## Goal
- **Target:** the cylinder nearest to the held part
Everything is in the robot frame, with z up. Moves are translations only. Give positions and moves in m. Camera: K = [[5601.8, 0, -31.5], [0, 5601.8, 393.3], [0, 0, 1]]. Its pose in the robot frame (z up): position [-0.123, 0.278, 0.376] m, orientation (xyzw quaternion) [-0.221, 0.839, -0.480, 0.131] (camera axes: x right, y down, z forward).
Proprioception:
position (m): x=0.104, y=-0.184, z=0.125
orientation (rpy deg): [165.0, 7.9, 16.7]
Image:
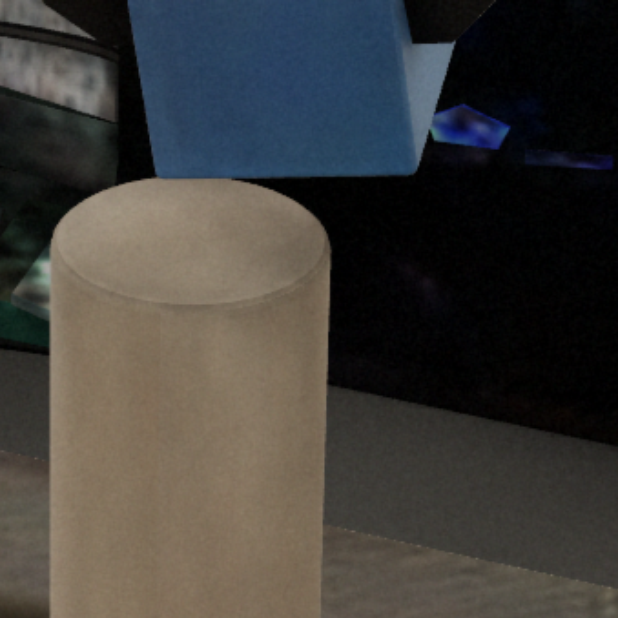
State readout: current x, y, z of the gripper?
x=0.104, y=-0.184, z=0.125
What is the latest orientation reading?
[165.0, 7.9, 16.7]
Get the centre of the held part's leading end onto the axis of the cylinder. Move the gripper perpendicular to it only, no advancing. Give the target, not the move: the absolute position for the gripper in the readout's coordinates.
x=0.119, y=-0.186, z=0.125
